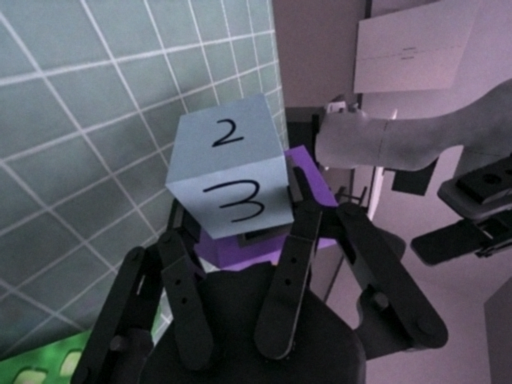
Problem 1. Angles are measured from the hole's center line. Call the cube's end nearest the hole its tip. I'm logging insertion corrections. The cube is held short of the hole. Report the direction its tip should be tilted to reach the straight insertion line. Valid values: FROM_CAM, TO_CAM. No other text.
FROM_CAM
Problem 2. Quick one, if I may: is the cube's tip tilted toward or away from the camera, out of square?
Toward
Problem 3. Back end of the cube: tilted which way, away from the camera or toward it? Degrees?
Away from the camera, 6°
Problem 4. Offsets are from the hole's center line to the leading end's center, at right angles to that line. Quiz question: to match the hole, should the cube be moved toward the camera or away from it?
Away from it
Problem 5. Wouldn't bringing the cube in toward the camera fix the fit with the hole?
No
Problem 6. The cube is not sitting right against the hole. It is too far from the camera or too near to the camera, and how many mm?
Too near to the camera, by 6.5 mm.
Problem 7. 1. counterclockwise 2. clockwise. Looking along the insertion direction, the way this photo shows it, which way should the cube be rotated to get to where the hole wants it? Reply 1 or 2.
1
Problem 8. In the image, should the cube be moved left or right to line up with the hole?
Right
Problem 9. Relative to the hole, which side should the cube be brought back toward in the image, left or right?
Right
